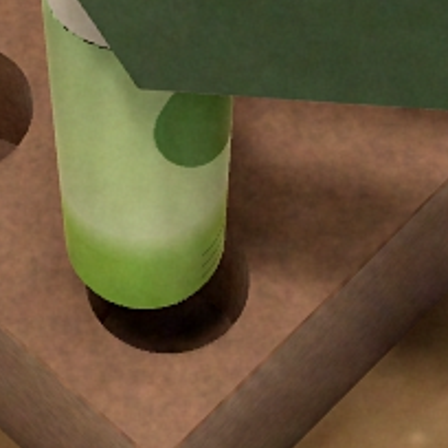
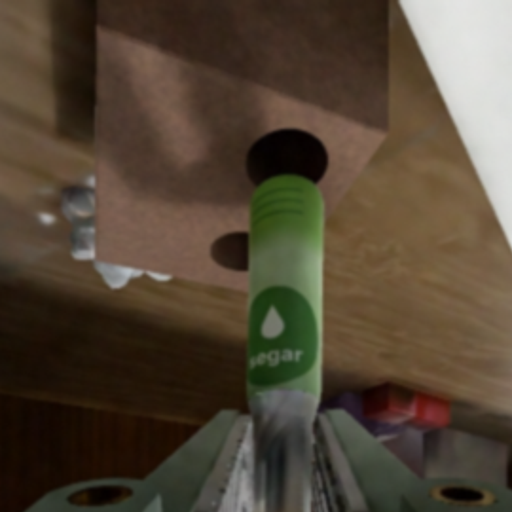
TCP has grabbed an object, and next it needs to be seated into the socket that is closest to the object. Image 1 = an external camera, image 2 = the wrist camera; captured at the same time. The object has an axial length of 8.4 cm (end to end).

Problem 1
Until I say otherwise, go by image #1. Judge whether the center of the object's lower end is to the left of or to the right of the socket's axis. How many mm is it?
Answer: 3 mm left
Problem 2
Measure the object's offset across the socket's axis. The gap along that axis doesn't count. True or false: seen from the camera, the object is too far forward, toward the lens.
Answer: False
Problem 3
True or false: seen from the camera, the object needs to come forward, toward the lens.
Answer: True
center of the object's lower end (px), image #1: (144, 243)
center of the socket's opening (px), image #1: (166, 277)
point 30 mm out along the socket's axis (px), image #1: (164, 151)
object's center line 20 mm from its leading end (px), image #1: (143, 159)
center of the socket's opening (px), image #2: (286, 164)
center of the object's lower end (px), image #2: (286, 200)
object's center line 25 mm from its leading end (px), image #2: (286, 295)
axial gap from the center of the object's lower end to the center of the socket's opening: 7 mm
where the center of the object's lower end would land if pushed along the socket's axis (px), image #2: (286, 173)
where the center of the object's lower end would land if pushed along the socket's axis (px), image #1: (145, 270)
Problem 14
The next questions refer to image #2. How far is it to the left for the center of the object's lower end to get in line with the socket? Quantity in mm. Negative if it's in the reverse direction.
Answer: 0
